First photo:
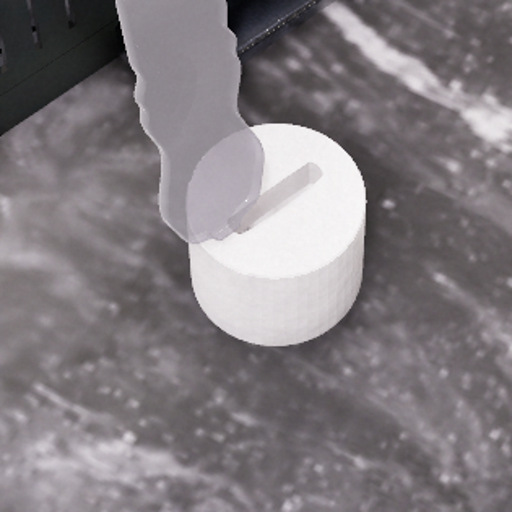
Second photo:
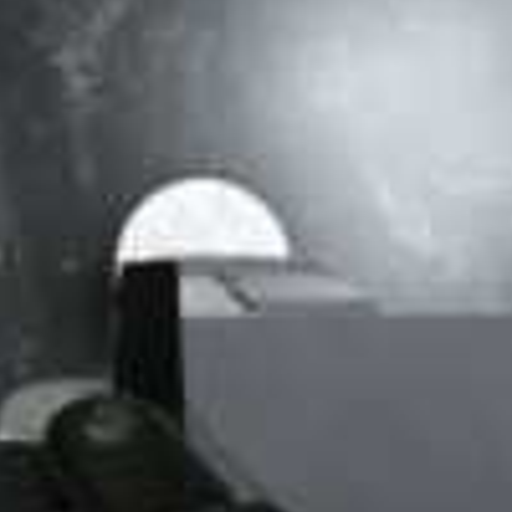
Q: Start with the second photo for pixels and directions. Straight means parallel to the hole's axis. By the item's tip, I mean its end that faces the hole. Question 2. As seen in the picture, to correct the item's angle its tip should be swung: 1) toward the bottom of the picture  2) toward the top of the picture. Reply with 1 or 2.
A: 1
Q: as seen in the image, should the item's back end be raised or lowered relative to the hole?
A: it should be raised.
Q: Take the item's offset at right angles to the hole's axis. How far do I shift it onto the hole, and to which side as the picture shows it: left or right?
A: 14.8 mm to the left
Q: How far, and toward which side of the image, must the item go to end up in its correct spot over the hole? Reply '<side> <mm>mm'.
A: left 14.8mm
